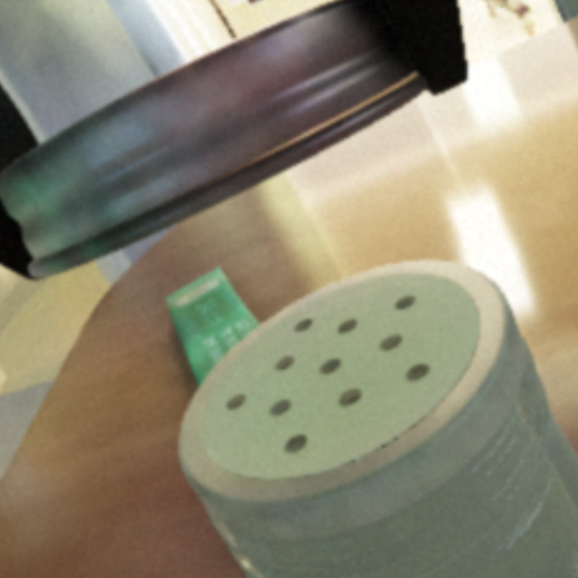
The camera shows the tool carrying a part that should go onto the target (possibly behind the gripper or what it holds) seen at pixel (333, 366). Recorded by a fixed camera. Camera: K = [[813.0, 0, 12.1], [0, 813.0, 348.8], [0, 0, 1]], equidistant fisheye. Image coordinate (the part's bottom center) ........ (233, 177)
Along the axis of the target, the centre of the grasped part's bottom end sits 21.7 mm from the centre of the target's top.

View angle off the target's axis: 60 deg
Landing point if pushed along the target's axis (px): (328, 347)
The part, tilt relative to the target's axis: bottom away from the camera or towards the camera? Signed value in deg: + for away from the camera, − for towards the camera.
-11
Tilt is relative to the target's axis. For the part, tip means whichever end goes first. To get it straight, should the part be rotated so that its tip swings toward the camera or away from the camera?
Away from the camera
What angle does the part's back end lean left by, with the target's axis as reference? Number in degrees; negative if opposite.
-5
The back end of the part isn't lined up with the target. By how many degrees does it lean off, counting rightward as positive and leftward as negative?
+5°
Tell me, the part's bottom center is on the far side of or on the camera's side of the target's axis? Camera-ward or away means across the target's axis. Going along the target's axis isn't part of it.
Far side
